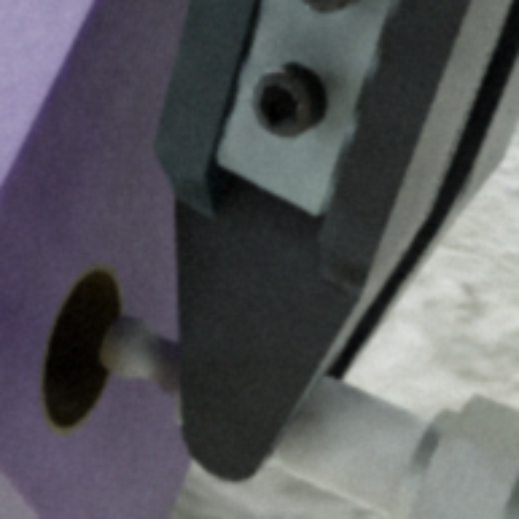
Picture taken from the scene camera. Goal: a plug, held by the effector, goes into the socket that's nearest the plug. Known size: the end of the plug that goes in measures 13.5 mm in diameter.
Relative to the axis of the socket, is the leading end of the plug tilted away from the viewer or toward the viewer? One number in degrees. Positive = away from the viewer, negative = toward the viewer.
+2

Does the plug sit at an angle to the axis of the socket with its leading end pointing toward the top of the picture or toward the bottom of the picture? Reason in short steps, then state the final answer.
Leading end at (115, 341)
30 mm back along its center line: (382, 456)
If it were straight, that would be at (398, 418)
The difference has a component of 40.4 px toward the bottom of the picture
At about 10.17 px/mm, that's 40.4 / 10.17 = 4.0 mm
Its back end leans asin(4.0 / 30) = 8° that way, so its leading end points toward the top of the picture
=> Up

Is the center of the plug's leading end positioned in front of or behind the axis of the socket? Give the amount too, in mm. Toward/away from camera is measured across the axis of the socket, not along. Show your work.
Leading end at (115, 341), socket at (83, 349)
Gap along the axis ≈ 1.4 mm
Pushed straight in, it lands at (102, 337)
Its miss has a component of 14.5 px away from the viewer
Scale that way ≈ 3.98 px/mm
Offset = 14.5 / 3.98 = 3.6 mm
=> Behind, 3.6 mm

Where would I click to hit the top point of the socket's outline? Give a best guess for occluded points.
(105, 270)

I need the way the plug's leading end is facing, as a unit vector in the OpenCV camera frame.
[-0.91, -0.39, 0.14]

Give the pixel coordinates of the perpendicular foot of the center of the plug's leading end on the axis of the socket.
(97, 353)
